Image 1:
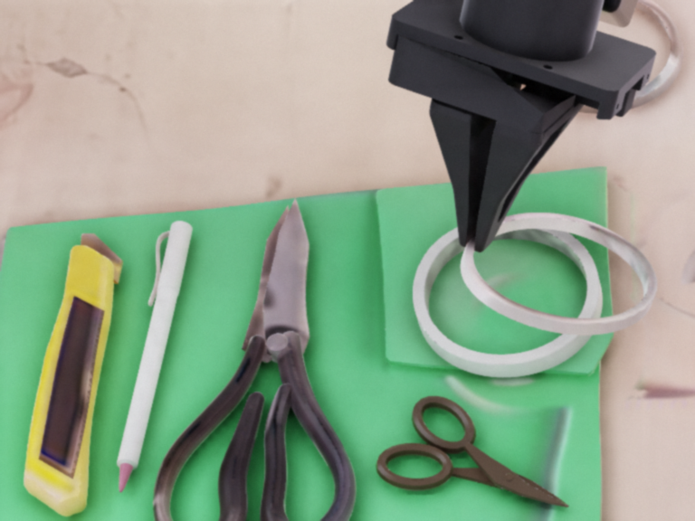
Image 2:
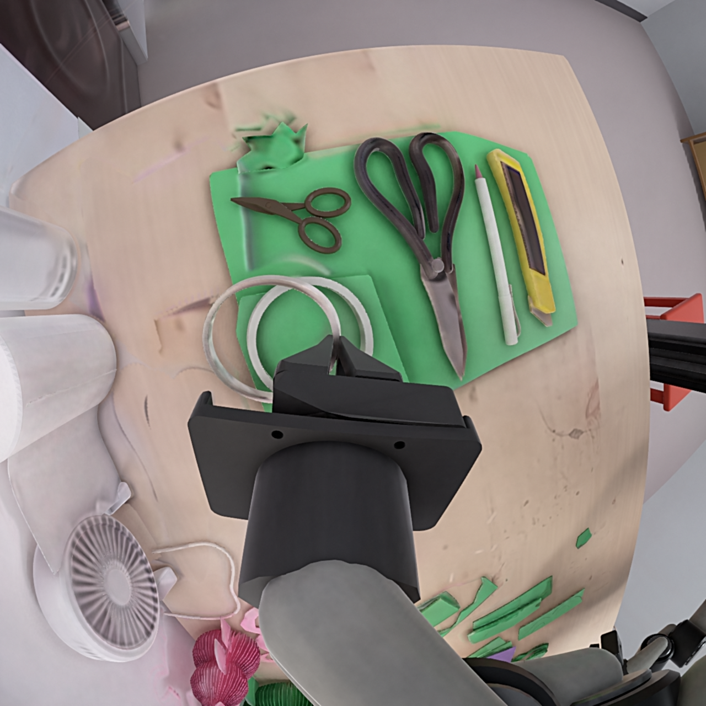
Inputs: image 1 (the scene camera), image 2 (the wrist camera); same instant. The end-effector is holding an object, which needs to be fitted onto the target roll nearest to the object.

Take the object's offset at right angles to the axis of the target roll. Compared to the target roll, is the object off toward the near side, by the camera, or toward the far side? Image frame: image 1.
Toward the near side, 13.0 mm.
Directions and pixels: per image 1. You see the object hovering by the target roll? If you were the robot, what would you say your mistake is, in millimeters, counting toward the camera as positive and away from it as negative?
+13.0 mm
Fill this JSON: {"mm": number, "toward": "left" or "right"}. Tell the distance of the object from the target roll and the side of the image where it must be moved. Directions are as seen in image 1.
{"mm": 23.6, "toward": "left"}
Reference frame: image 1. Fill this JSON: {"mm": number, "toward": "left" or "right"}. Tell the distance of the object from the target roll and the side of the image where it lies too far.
{"mm": 23.6, "toward": "right"}
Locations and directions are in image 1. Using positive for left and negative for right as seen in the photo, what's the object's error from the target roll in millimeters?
-23.6 mm
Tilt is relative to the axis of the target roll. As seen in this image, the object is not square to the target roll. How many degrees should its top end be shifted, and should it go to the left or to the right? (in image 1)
15 degrees, to the left
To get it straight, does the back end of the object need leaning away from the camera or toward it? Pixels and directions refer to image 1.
Toward the camera
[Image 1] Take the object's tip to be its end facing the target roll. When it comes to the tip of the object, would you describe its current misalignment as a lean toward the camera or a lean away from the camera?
Toward
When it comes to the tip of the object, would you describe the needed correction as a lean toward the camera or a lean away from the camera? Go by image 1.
Away
